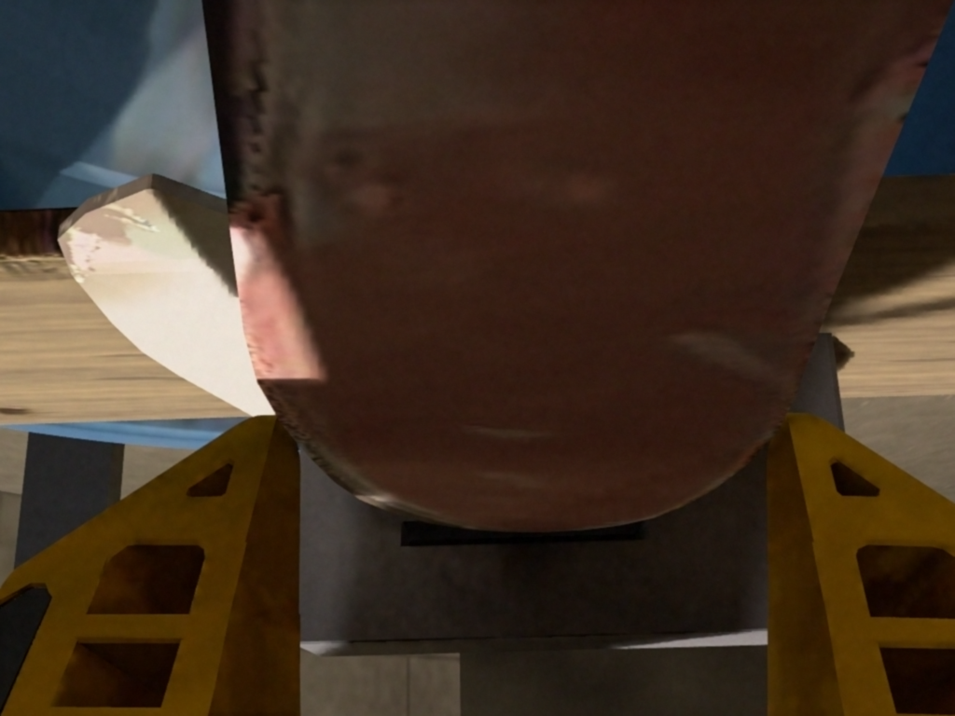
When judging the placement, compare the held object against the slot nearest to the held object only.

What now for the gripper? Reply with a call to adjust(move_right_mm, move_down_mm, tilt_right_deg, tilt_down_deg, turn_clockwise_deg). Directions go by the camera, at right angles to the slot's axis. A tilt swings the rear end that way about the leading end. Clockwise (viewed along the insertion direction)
adjust(0.5, 0.6, 0, -2, -2)
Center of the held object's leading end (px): (522, 525)
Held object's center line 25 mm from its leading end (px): (525, 503)
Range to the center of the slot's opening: 21.8 cm
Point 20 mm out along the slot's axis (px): (527, 510)
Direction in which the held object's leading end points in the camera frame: [0.02, 0.29, 0.96]
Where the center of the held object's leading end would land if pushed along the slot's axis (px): (522, 527)
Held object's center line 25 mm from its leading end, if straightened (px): (526, 498)
